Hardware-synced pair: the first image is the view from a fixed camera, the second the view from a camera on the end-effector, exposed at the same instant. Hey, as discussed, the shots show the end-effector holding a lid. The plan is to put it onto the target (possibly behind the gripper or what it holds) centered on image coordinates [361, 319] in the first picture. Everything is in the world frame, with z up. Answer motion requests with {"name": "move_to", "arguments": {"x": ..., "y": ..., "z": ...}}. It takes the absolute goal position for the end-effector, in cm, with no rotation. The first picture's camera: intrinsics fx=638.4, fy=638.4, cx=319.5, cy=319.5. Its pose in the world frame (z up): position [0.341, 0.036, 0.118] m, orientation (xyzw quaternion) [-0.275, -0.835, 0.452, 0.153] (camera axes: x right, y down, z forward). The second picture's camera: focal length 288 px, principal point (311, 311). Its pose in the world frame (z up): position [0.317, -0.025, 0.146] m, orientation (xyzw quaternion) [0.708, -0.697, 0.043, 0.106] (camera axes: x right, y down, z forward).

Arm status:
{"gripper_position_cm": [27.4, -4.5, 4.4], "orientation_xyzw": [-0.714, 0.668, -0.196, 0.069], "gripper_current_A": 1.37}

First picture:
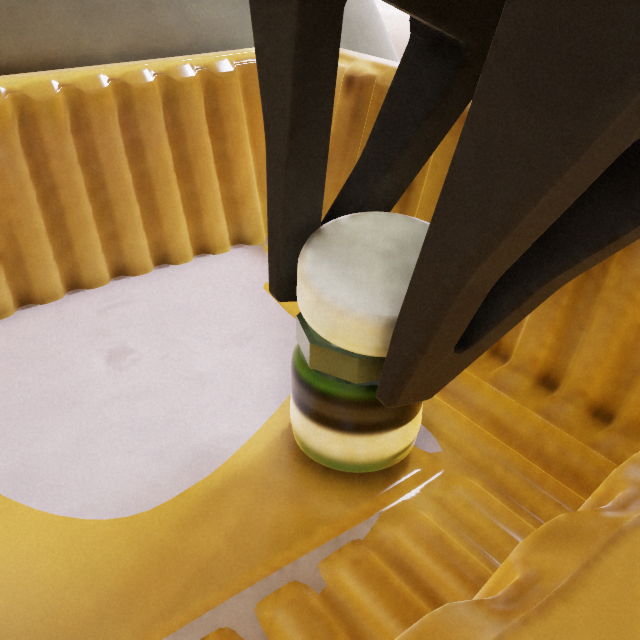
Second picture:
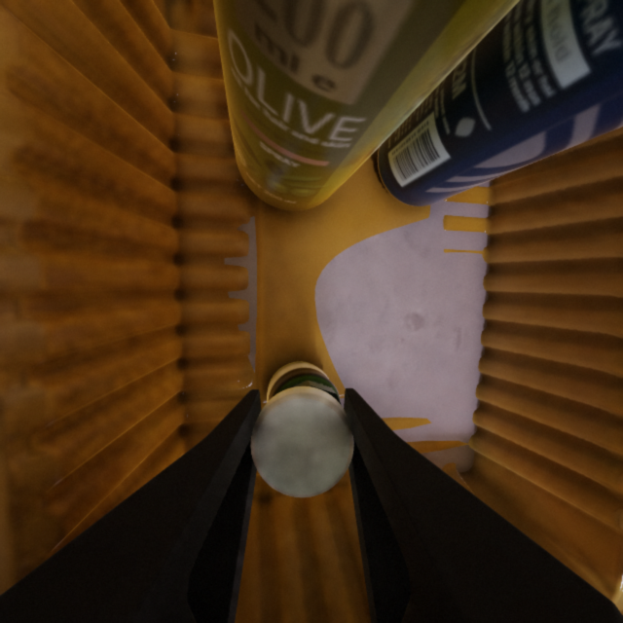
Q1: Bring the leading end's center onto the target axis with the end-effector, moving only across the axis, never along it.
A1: {"name": "move_to", "arguments": {"x": 27.4, "y": -5.0, "z": 4.4}}

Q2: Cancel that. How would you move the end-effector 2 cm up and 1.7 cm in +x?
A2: {"name": "move_to", "arguments": {"x": 29.1, "y": -4.5, "z": 6.4}}

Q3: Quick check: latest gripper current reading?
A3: 1.37 A
